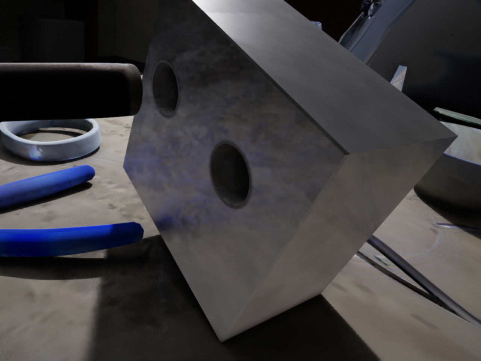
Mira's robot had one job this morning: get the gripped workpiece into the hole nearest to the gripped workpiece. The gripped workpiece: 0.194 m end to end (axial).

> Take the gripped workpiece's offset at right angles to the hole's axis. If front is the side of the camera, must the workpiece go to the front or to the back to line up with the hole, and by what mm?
To the front, 4.3 mm.

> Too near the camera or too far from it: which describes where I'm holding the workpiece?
Too far from it.

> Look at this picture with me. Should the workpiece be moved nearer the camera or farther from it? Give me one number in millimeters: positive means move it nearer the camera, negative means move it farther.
+4.3 mm
